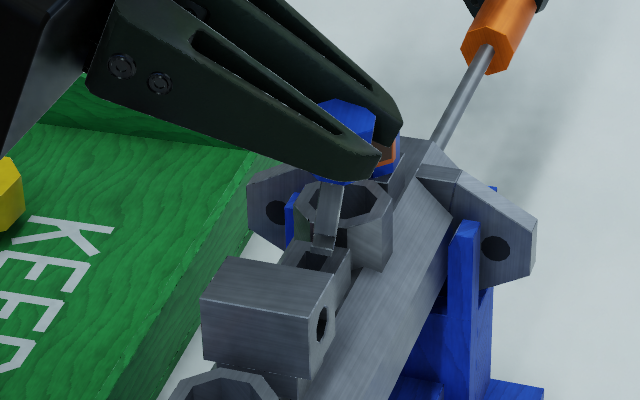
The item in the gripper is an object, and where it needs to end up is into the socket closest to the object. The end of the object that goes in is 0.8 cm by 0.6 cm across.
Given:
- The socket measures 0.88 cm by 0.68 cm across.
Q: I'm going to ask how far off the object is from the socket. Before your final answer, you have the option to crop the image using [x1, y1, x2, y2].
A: [220, 130, 390, 300]
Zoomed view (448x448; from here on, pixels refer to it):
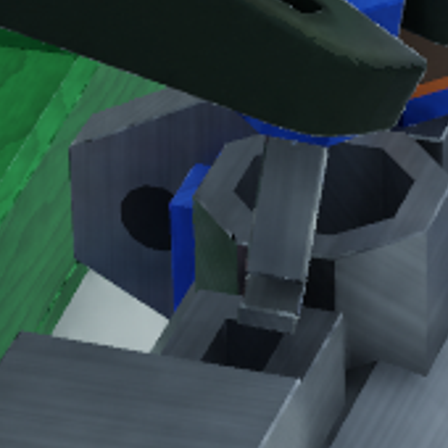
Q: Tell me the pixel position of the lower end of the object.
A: (270, 307)
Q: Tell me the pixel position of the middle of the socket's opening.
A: (243, 346)
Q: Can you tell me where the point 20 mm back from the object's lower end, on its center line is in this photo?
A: (296, 149)
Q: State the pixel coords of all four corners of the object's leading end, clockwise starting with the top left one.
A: (247, 278), (304, 289), (294, 336), (235, 325)
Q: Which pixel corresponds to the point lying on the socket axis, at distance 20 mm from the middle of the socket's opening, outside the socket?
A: (238, 181)
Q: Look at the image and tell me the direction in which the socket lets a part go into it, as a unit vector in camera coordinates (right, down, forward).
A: [0.02, 0.84, 0.54]
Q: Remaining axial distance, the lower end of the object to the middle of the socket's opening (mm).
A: 6 mm
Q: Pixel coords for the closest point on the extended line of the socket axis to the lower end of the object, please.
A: (241, 299)
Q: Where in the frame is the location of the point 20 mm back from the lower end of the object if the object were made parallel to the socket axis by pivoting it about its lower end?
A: (266, 140)
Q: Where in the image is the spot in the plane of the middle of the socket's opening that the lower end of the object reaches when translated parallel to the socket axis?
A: (271, 354)
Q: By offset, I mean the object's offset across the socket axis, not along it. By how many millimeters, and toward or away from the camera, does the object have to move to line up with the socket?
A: 2 mm away from the camera.
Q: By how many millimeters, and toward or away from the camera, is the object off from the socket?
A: 2 mm toward the camera.
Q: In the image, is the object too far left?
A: No
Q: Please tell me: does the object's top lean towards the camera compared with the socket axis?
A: yes
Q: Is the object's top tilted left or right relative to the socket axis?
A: right
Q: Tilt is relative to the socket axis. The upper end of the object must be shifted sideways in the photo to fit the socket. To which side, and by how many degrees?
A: Left, 8°
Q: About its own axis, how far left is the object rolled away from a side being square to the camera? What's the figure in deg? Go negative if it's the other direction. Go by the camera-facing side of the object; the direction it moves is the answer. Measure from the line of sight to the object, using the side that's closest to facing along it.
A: +3
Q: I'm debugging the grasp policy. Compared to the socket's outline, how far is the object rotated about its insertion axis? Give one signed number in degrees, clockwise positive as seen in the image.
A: -10°
